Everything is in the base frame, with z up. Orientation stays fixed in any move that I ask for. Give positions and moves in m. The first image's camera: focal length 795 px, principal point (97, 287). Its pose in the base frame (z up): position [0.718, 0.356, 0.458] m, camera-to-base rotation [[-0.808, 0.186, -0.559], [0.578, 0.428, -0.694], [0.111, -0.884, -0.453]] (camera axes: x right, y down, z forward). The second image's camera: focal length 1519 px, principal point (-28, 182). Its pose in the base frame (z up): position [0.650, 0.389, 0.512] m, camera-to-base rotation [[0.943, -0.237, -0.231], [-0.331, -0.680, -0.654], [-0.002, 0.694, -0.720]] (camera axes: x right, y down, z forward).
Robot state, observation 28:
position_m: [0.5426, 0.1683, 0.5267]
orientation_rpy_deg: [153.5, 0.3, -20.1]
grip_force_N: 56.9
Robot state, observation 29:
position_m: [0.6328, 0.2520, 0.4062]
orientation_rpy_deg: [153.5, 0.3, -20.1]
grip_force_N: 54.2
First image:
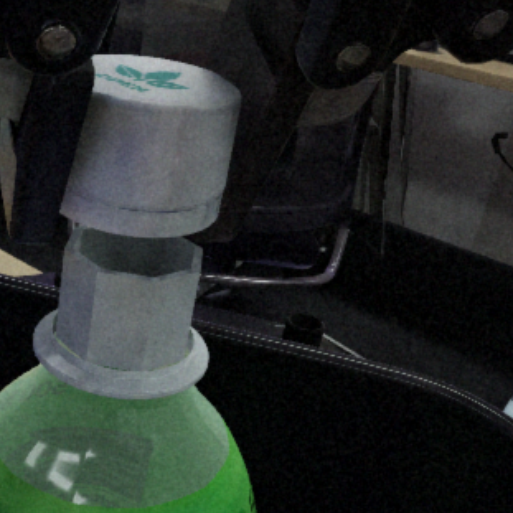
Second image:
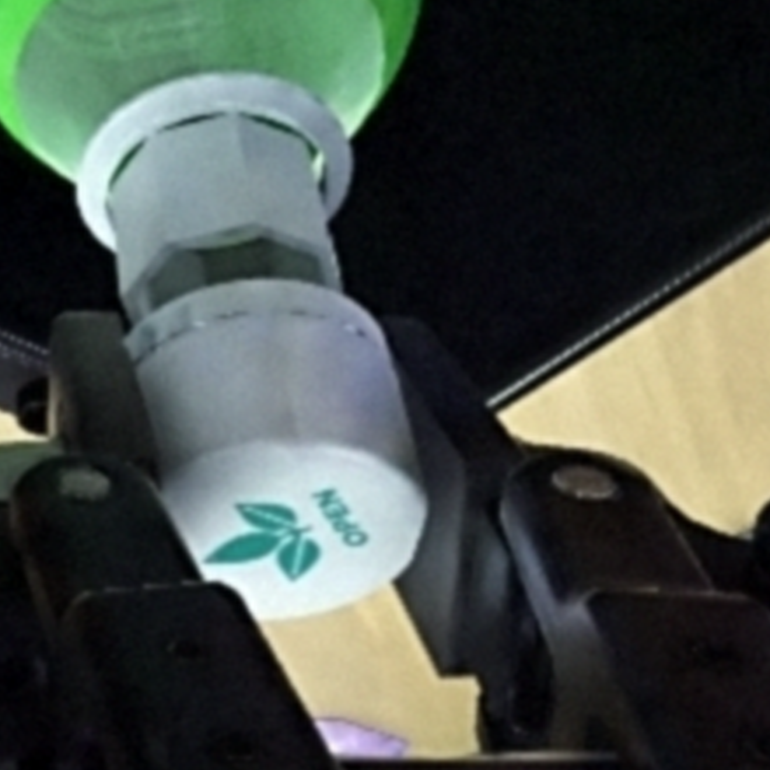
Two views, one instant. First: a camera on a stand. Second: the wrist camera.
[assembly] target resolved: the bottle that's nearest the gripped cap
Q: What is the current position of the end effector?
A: [0.6328, 0.2520, 0.4062]
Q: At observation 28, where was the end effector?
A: [0.5426, 0.1683, 0.5267]
